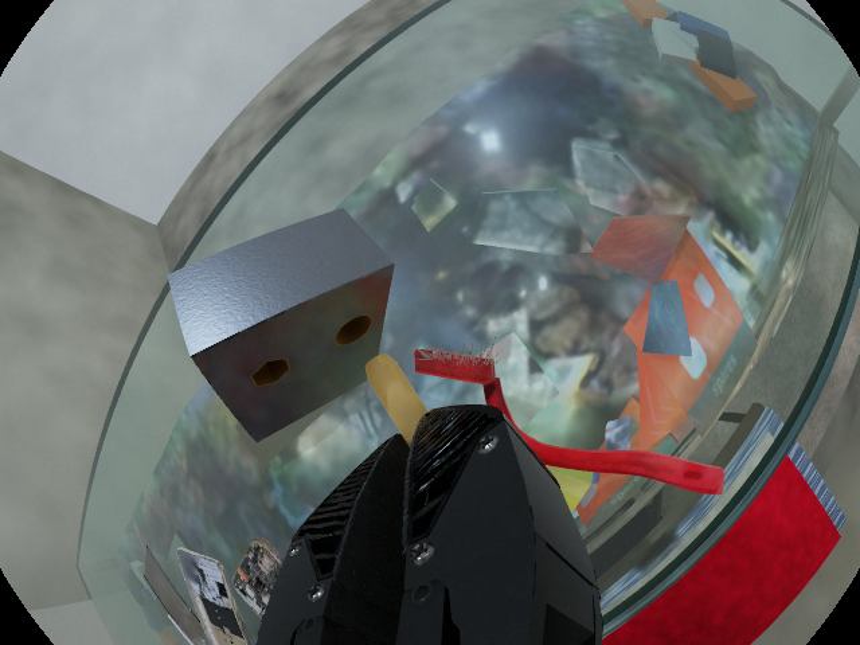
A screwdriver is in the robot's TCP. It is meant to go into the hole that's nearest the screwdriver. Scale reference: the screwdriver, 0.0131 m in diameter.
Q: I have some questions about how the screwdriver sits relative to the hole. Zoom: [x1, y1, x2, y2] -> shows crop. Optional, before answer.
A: [310, 280, 480, 450]
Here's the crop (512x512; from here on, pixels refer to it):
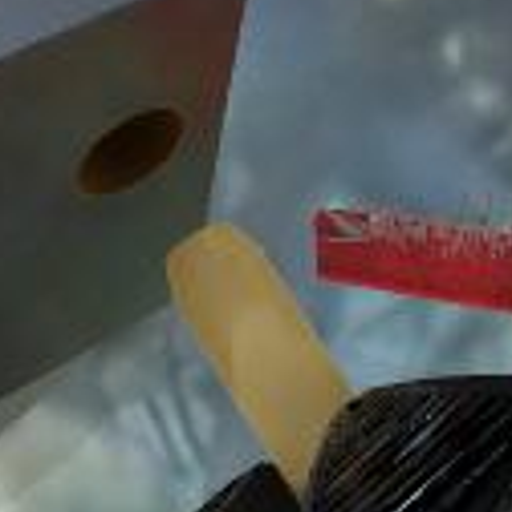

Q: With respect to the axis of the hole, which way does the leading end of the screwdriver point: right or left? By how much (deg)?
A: Right, 5.8°

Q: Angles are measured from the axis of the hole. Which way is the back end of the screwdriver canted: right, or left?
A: It's canted left.

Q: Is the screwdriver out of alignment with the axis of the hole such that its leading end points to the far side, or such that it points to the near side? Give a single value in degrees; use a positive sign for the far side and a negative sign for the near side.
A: -3.2

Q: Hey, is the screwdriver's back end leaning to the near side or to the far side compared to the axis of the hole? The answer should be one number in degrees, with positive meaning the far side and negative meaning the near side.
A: 3.2
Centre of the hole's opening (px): (131,153)
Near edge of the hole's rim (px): (113,128)
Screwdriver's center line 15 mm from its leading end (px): (258,340)
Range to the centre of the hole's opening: 14.2 cm
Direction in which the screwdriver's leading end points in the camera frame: [-0.54, -0.78, 0.32]
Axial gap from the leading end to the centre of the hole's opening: 16.7 mm
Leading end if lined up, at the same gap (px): (200,244)
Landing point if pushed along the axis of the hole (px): (130,153)
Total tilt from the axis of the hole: 6.7°
